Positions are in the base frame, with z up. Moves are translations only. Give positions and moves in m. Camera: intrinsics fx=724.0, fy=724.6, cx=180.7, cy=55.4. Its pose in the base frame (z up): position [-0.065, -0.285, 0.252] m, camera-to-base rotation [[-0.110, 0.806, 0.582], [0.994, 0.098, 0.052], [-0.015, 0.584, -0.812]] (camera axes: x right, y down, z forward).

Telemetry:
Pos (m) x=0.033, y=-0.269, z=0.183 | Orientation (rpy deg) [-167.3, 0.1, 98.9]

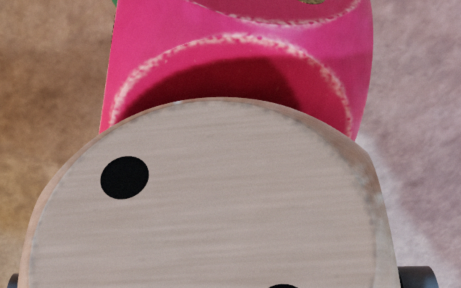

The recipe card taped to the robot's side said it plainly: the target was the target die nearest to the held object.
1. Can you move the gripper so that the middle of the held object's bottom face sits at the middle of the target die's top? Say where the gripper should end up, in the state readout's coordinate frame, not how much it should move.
x=0.033, y=-0.267, z=0.173
